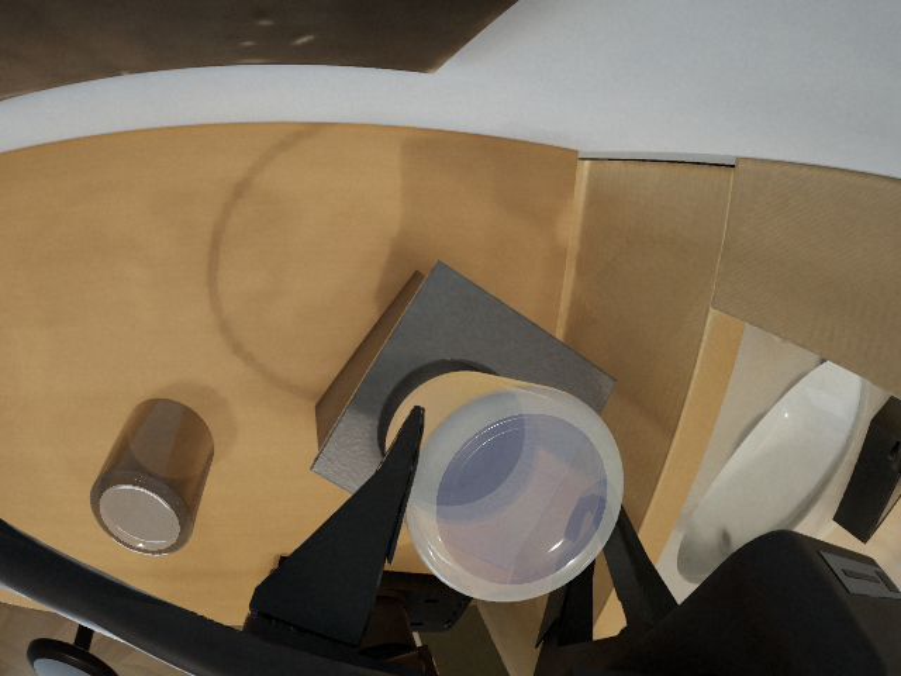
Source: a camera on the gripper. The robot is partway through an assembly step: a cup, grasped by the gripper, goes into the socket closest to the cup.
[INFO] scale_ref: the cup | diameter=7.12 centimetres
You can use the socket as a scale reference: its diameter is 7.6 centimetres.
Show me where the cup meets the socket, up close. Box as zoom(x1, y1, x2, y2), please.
zoom(350, 240, 670, 560)
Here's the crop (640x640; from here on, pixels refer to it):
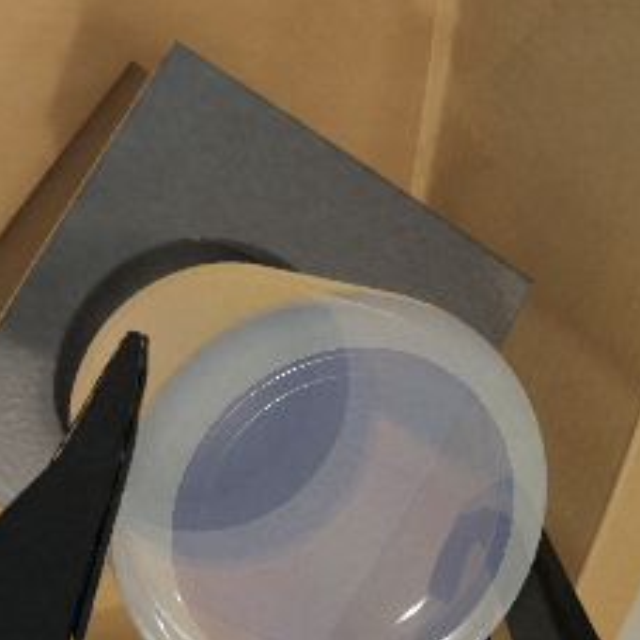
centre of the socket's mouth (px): (206, 388)
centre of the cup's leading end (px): (229, 420)
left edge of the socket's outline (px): (53, 391)
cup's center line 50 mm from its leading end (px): (292, 475)
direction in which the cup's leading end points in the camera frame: [-0.18, 0.06, 0.98]
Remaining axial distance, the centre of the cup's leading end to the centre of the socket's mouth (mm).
Unclear from nearly end-on: roughly 6 to 29 mm. A look from the side would settle it.
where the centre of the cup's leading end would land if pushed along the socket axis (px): (206, 401)
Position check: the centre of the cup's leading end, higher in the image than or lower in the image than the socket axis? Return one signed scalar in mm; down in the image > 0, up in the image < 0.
+3
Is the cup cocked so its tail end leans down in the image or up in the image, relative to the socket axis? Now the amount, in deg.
down, 0.2 degrees
